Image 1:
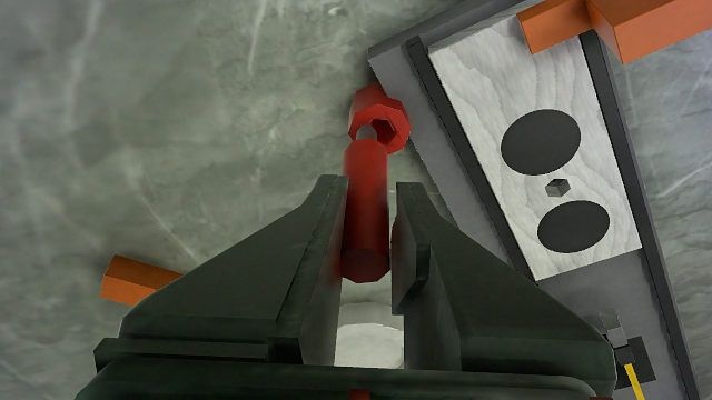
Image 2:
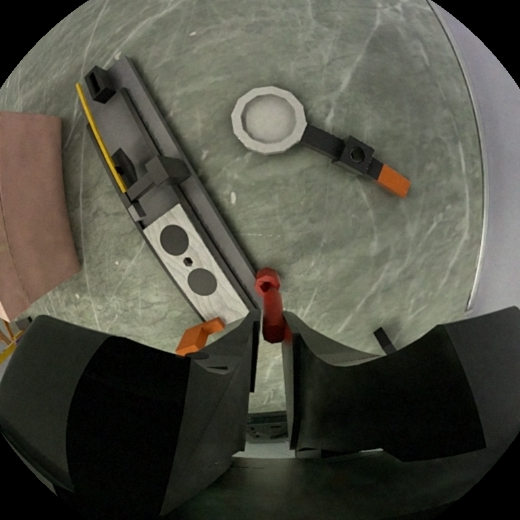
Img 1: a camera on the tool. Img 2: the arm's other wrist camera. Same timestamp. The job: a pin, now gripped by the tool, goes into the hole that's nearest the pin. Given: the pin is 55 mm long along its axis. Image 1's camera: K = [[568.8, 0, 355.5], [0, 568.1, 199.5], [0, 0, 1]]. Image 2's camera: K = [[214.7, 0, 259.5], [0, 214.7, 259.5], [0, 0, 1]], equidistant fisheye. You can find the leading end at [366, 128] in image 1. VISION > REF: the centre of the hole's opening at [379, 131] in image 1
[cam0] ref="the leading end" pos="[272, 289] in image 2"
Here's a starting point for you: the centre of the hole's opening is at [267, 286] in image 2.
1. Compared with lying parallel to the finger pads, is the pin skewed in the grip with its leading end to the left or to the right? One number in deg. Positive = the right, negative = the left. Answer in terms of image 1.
0

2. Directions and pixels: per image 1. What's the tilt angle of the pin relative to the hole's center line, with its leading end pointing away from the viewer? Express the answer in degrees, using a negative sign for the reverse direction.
-4

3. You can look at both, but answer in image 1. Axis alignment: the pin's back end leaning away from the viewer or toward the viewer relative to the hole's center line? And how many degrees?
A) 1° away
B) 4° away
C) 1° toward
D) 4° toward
B

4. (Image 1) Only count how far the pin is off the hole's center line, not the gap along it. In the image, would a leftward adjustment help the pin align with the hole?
No

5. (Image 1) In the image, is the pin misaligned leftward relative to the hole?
Yes

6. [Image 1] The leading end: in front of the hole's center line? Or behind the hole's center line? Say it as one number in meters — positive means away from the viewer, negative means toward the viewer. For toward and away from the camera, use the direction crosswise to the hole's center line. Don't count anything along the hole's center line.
-0.0017

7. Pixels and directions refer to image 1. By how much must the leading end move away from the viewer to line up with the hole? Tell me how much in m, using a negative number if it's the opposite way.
0.0017

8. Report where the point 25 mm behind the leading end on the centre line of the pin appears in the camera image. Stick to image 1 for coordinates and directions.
[365, 182]

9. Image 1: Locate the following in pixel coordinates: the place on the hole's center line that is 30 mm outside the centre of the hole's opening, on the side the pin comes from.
[380, 191]

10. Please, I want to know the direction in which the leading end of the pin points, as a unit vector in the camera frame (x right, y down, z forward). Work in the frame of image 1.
[0.03, -0.67, 0.74]

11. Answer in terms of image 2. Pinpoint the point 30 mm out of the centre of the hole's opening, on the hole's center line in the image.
[266, 309]

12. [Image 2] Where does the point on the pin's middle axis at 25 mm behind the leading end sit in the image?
[273, 306]

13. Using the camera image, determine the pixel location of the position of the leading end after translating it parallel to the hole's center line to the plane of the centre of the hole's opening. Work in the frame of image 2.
[272, 288]

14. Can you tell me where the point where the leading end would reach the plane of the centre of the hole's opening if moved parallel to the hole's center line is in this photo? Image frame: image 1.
[367, 126]

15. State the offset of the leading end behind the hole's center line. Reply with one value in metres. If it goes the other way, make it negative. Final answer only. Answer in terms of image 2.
0.0017

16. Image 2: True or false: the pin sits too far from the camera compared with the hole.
True
